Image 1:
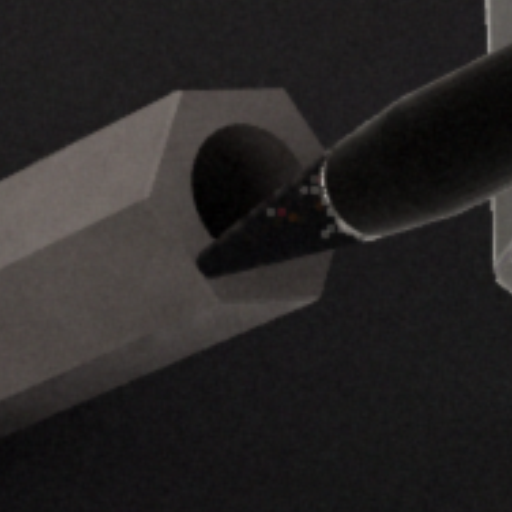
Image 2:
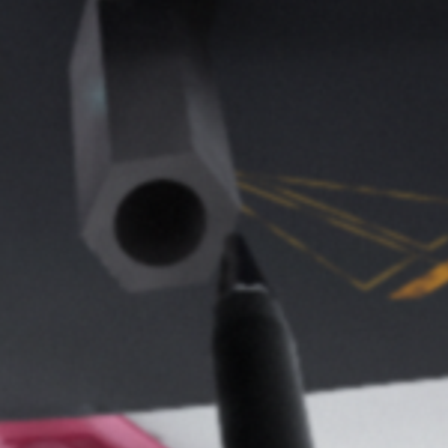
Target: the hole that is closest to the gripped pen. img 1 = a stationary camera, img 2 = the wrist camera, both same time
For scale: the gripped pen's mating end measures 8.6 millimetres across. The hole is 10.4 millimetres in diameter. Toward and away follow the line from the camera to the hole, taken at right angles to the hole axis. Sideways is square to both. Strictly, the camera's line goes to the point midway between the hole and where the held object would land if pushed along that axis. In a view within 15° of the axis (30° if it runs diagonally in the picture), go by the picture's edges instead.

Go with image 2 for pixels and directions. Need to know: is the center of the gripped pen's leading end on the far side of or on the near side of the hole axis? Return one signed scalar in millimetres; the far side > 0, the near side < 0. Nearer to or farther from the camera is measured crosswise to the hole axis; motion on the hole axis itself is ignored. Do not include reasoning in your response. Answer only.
+3.0

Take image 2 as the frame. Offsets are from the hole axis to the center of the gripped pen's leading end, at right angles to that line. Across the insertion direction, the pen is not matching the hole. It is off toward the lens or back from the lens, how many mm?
Back from the lens, 3.0 mm.

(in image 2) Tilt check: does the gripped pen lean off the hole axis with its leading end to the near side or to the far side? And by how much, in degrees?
1° to the near side

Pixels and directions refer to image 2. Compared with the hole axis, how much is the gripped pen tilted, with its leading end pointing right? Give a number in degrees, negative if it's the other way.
+1
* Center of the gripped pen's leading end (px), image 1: (207,264)
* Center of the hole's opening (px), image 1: (251,193)
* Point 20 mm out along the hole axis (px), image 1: (411,117)
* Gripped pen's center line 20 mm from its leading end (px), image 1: (366,186)
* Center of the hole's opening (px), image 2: (160,223)
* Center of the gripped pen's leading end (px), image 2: (233,241)
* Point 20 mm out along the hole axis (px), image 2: (169,297)
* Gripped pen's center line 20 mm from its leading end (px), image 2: (246,318)
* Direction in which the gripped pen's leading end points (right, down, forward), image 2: [0.06, -0.58, 0.81]
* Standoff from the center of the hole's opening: 1.8 mm
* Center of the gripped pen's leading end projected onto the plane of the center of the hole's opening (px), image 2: (232,235)
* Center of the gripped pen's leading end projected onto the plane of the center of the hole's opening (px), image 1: (194,270)

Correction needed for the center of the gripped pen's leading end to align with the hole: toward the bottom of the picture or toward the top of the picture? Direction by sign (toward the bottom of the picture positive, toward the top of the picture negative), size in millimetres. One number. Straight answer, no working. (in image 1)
-3.3

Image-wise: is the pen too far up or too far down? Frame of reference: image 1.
Too far down
